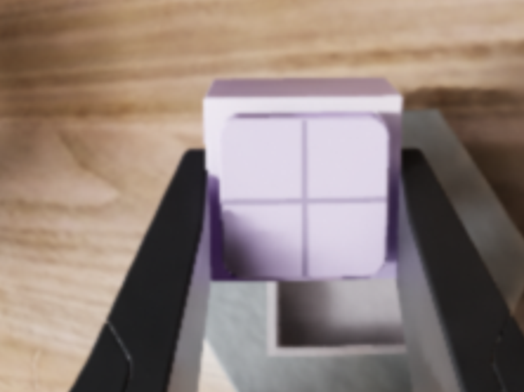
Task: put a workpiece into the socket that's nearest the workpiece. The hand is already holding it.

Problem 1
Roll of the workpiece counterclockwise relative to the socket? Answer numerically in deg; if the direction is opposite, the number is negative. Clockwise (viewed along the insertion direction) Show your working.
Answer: Across its leading end, its midline runs from [215, 162] to [384, 160]
Matched to the socket, that would run from [215, 163] to [384, 159]
So it's rolled about 0°
Answer: 0
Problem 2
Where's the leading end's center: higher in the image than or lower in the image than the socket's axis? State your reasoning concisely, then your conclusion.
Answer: Leading end at [300, 161], socket at [353, 268]
Gap along the axis ≈ 28.0 mm
Pushed straight in, it lands at [304, 190]
Its miss has a component of 78.5 px up in the image
Scale that way ≈ 4.48 px/mm
Offset = 78.5 / 4.48 = 17.5 mm
Answer: Higher
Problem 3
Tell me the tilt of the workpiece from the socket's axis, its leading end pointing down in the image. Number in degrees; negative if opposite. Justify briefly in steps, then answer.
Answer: Leading end at [300, 161]
20 mm back along its center line: [304, 194]
If it were straight, that would be at [296, 133]
The difference has a component of 57.8 px down in the image
At about 6.05 px/mm, that's 57.8 / 6.05 = 9.6 mm
Its back end leans asin(9.6 / 20) = 29° that way, so its leading end points up in the image
Answer: -29
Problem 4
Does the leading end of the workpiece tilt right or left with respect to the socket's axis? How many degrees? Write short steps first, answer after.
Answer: Leading end at [300, 161]
20 mm back along its center line: [304, 194]
If it were straight, that would be at [296, 133]
The difference has a component of 8.1 px right
At about 6.21 px/mm, that's 8.1 / 6.21 = 1.3 mm
Its back end leans asin(1.3 / 20) = 4° that way, so its leading end points left
Answer: Left, 4°
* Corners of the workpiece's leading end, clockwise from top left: [213, 78], [385, 77], [382, 238], [218, 241]
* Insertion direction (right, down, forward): [0.01, 0.31, 0.95]
